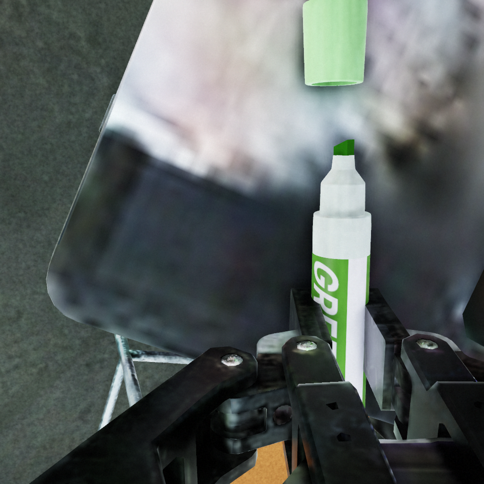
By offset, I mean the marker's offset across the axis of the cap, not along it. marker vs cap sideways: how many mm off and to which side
3.7 mm, right
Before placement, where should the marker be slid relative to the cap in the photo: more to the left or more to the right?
It should be slid more to the left.
